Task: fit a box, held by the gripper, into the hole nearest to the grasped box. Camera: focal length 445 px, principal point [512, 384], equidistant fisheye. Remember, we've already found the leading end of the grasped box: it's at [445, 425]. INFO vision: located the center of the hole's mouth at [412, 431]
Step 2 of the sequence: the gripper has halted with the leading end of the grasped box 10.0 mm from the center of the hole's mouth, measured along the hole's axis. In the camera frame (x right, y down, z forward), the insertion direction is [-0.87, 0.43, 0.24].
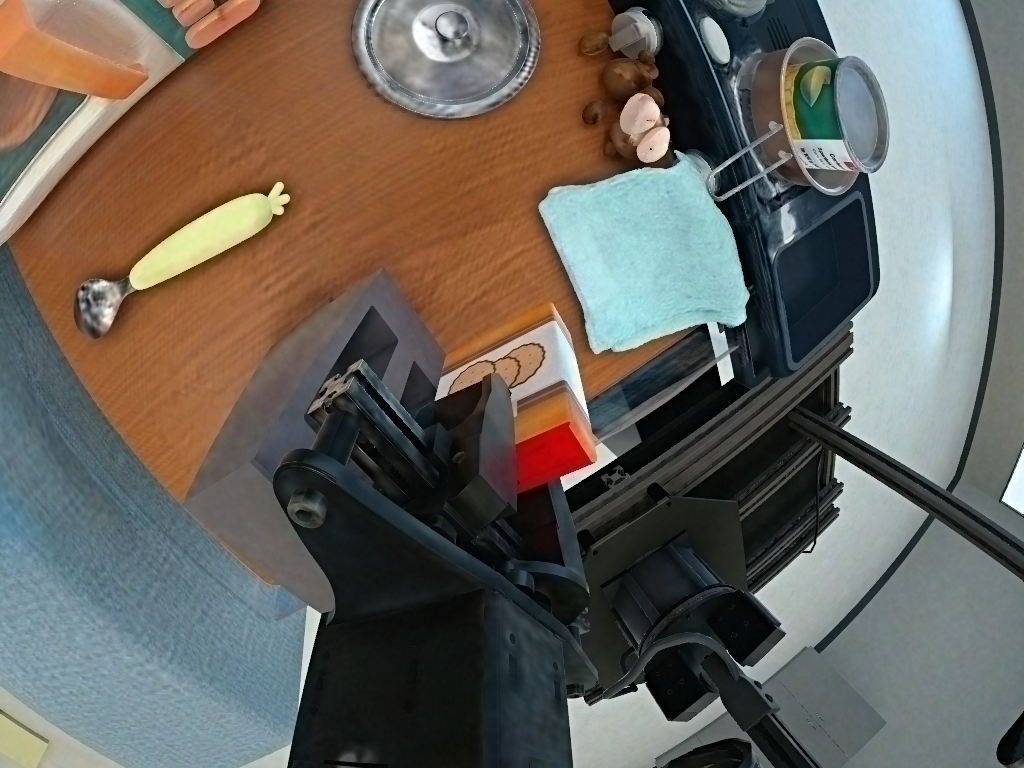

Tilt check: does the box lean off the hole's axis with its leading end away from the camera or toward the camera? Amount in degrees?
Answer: 2.3° away
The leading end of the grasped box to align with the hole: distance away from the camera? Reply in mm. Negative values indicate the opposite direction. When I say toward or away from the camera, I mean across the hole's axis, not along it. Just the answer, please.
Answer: -4.8
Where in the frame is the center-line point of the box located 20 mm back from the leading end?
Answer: [494, 402]
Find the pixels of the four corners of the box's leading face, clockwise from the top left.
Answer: [444, 355], [467, 385], [447, 521], [411, 487]
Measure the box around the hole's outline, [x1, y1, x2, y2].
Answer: [372, 359, 438, 528]
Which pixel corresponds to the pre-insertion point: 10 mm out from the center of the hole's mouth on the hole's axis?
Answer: [435, 419]
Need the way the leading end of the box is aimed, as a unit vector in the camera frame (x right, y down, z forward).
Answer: [-0.87, 0.41, 0.28]
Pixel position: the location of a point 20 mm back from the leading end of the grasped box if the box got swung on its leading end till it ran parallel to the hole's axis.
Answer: [495, 401]
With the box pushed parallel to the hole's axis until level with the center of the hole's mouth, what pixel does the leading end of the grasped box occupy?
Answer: [422, 437]
